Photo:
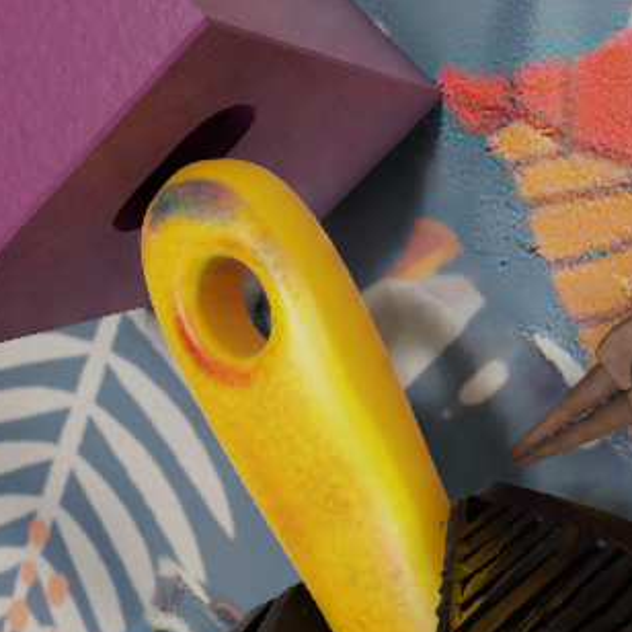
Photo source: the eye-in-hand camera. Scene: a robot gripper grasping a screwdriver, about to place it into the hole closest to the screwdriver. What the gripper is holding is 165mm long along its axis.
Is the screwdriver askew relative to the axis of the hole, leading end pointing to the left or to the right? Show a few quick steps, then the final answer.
Leading end at (187, 165)
30 mm back along its center line: (319, 429)
If it were straight, that would be at (383, 384)
The difference has a component of 77.8 px to the left
At about 10.31 px/mm, that's 77.8 / 10.31 = 7.5 mm
Its tail end leans asin(7.5 / 30) = 14° that way, so its leading end points to the right
Answer: Right

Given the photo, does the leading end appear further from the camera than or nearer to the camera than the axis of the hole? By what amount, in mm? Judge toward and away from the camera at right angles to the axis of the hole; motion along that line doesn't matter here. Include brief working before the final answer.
Leading end at (187, 165), hole at (186, 168)
Gap along the axis ≈ 2.8 mm
Pushed straight in, it lands at (169, 146)
Its miss has a component of 27.3 px nearer to the camera
Scale that way ≈ 2.68 px/mm
Offset = 27.3 / 2.68 = 10.2 mm
Answer: 10.2 mm nearer

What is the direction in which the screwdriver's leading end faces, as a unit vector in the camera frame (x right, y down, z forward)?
[-0.46, -0.85, 0.26]

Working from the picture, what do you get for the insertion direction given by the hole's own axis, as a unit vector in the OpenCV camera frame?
[-0.67, -0.71, 0.23]

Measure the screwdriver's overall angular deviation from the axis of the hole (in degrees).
15
